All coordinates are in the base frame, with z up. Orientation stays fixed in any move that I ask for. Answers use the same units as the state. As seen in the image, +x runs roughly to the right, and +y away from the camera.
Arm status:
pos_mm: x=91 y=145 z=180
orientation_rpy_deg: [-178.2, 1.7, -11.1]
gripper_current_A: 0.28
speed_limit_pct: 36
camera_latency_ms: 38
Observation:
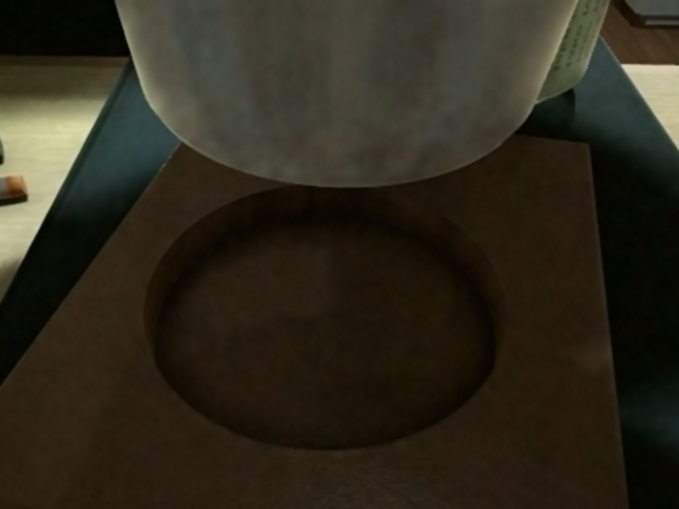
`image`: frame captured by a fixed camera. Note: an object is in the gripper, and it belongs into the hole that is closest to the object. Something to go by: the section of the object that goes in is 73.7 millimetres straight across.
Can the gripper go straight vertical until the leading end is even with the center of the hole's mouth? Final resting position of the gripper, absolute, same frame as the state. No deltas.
x=91 y=145 z=146
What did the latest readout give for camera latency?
38 ms
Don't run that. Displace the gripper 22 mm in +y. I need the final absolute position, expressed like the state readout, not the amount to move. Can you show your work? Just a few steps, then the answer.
Now at x=91 y=145 z=180
Move by x=0 y=22 z=0
x: 91 + 0 = 91
y: 145 + 22 = 167
z: 180 + 0 = 180
So: x=91 y=167 z=180
